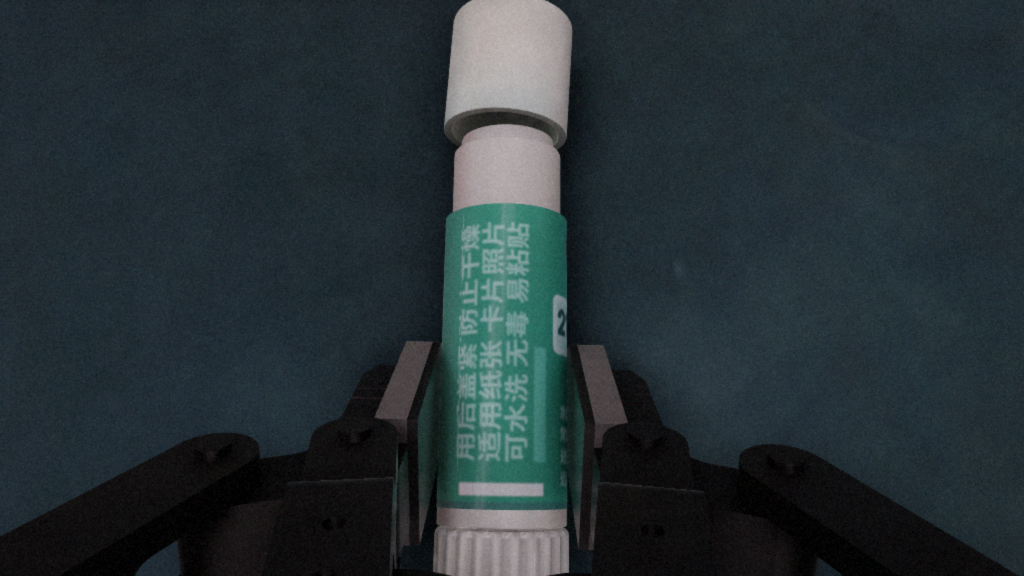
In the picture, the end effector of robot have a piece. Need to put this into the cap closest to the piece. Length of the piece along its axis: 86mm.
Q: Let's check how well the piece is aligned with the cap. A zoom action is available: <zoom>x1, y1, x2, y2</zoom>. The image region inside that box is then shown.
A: <zoom>180, 36, 720, 576</zoom>
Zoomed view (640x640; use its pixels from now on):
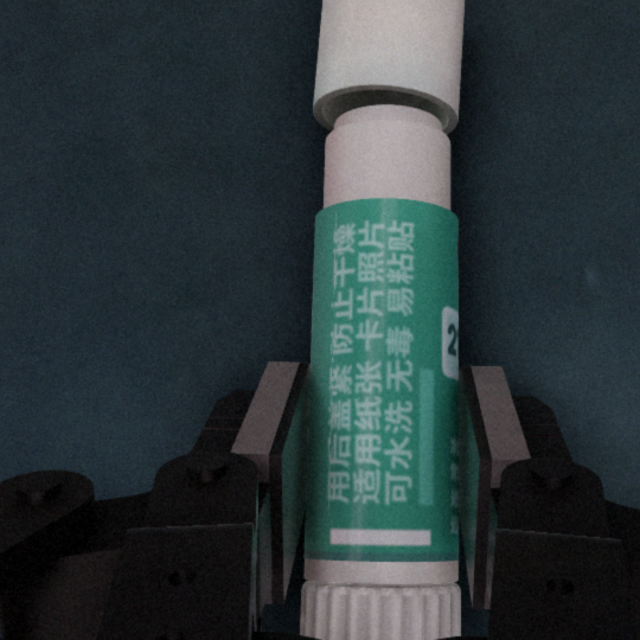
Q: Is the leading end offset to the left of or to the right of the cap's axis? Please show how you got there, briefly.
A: Leading end at (388, 126), cap at (385, 117)
Gap along the axis ≈ 1.6 mm
Pushed straight in, it lands at (388, 118)
Its miss has a component of 3.5 px to the right
Scale that way ≈ 5.81 px/mm
Offset = 3.5 / 5.81 = 0.6 mm
Final answer: Right
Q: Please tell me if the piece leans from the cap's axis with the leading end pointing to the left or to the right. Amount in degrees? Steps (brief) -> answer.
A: Leading end at (388, 126)
50 mm back along its center line: (383, 418)
If it were straight, that would be at (367, 417)
The difference has a component of 16.5 px to the right
At about 6.25 px/mm, that's 16.5 / 6.25 = 2.6 mm
Its tail end leans asin(2.6 / 50) = 3° that way, so its leading end points to the left
Final answer: 3° left
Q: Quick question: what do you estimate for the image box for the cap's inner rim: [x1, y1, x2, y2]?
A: [322, 89, 447, 142]
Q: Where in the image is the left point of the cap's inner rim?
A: (321, 112)
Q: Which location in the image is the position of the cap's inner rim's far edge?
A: (383, 142)
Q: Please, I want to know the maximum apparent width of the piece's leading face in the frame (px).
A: 108
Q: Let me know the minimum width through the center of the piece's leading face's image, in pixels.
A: 43
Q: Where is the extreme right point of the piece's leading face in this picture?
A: (442, 128)
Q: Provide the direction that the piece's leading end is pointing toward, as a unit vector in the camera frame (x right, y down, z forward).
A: [0.01, -0.97, 0.22]
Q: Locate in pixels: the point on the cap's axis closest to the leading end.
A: (384, 126)
